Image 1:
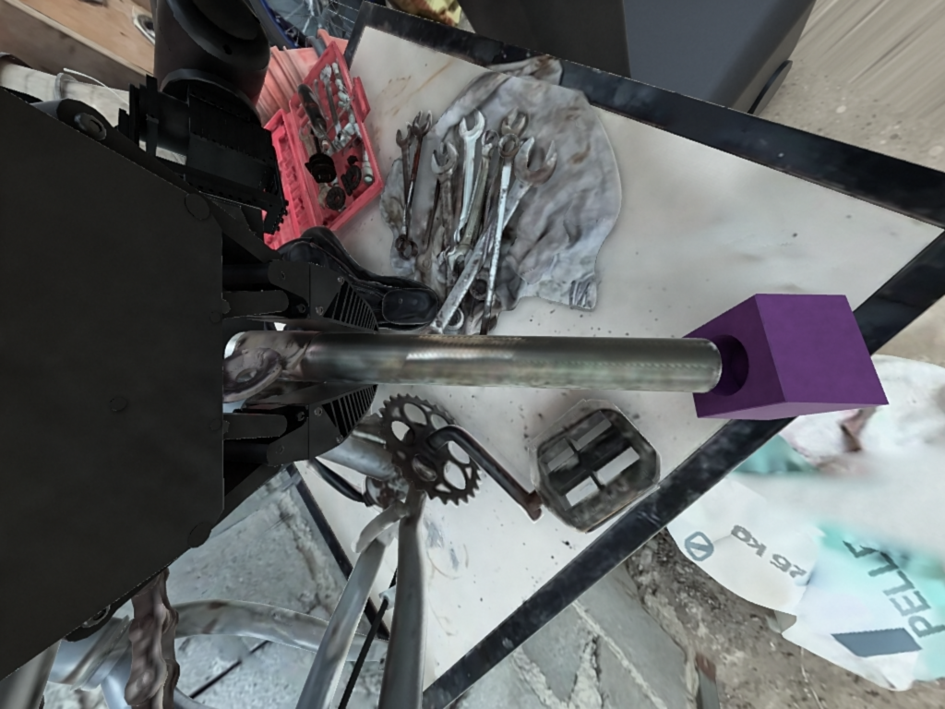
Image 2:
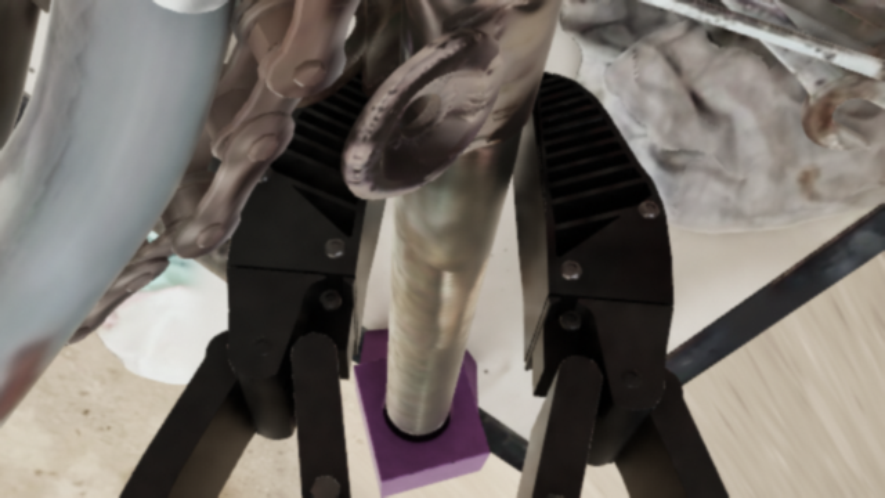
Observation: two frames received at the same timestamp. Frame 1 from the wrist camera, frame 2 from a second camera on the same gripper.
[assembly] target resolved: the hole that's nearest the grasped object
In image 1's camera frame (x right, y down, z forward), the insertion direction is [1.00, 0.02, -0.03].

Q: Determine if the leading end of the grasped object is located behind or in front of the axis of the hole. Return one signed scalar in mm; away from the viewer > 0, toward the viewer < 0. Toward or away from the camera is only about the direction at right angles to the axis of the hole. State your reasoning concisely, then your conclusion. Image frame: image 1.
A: Image 1: leading end at (702, 365), hole at (721, 365)
Image 2: leading end at (418, 404), hole at (418, 406)
Let g be the gap along the axis, d the offset away from image 1's camera, and s the offset downward in image 1
s ≈ 0.4 mm
In image 1 it looks 7.7 mm out along the axis: 0.79 g + 0.61 d = 7.7
In image 2 it looks 1.2 mm out along the axis: 0.27 g + 0.96 d - 0.12 s = 1.2
Solving: g = 11.2 mm, d = -1.8 mm
Final answer: -1.8
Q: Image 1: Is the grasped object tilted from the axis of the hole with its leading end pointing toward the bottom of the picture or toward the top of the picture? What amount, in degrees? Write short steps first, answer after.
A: Leading end at (702, 365)
50 mm back along its center line: (601, 363)
If it were straight, that would be at (603, 363)
The difference has a component of 0.1 px toward the bottom of the picture
At about 1.93 px/mm, that's 0.1 / 1.93 = 0.1 mm
Its back end leans asin(0.1 / 50) = 0° that way
Final answer: 0°
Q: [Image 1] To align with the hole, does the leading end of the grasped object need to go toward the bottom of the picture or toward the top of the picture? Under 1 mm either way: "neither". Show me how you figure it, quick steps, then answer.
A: Leading end at (702, 365), hole at (721, 365)
Gap along the axis ≈ 11.1 mm
Pushed straight in, it lands at (724, 366)
Its miss has a component of 0.7 px toward the bottom of the picture
Scale that way ≈ 1.96 px/mm
Offset = 0.7 / 1.96 = 0.4 mm
Final answer: neither
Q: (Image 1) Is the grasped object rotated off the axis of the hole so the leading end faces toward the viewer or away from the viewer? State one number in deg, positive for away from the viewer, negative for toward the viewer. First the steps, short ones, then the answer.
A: Leading end at (702, 365)
50 mm back along its center line: (601, 363)
If it were straight, that would be at (603, 363)
The difference has a component of 1.7 px away from the viewer
At about 0.77 px/mm, that's 1.7 / 0.77 = 2.2 mm
Its back end leans asin(2.2 / 50) = 3° that way, so its leading end points toward the viewer
Final answer: -3
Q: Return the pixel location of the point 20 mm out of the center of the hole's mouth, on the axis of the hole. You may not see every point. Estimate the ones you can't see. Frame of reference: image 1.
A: (682, 364)
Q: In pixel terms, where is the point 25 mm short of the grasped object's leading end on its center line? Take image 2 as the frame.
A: (421, 384)
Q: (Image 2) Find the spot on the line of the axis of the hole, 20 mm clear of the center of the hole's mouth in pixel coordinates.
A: (420, 394)
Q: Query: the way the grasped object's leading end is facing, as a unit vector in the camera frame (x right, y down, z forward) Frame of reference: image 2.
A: [-0.07, 0.49, 0.87]
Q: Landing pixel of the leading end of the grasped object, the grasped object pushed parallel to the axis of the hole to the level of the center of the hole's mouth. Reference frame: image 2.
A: (417, 410)
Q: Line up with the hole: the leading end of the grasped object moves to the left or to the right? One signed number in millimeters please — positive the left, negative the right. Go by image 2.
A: -0.1
